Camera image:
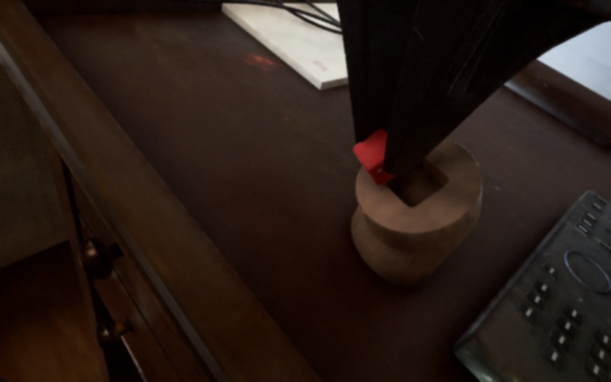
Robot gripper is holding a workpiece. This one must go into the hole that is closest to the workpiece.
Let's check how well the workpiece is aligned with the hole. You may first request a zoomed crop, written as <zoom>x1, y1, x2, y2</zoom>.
<zoom>300, 80, 500, 280</zoom>
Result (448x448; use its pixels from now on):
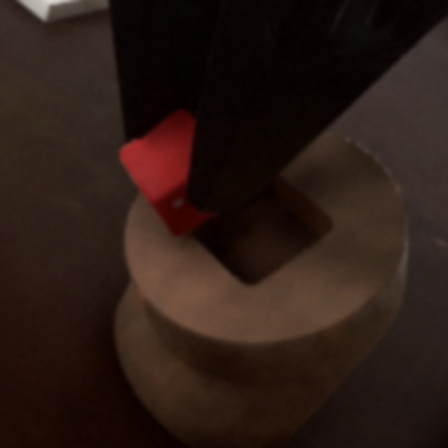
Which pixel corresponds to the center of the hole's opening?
x=257, y=223
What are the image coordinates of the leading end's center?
x=192, y=193
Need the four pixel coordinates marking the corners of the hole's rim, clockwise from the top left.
x=179, y=223, x=264, y=163, x=341, y=224, x=248, y=290
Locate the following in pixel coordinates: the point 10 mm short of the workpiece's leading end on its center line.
x=174, y=165
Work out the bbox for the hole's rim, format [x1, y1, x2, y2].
[179, 163, 341, 290]
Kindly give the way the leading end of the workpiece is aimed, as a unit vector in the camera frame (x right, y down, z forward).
[0.47, 0.44, 0.77]
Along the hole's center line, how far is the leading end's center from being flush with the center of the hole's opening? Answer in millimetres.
1.7 mm
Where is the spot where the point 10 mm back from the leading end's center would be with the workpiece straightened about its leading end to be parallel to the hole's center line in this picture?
x=182, y=157
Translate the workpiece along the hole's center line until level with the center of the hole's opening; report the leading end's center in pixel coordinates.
x=193, y=199
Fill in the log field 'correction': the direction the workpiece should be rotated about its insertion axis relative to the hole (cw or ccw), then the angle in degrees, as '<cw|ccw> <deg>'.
ccw 10
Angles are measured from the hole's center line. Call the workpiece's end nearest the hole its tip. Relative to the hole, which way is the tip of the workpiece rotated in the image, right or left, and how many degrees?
Right, 9 degrees
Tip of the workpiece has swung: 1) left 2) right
2
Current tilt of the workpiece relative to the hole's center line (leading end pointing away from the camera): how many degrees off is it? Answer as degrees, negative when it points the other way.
6
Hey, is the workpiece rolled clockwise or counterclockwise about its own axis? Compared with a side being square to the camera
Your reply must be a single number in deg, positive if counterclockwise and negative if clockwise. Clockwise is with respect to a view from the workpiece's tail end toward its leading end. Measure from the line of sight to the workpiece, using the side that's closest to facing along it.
3
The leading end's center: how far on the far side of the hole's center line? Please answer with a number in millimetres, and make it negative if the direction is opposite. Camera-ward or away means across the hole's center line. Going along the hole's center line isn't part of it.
8.4
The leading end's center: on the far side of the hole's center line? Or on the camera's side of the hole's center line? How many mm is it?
8.4 mm to the far side
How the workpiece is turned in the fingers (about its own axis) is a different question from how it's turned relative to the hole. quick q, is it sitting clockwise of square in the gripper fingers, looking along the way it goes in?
yes
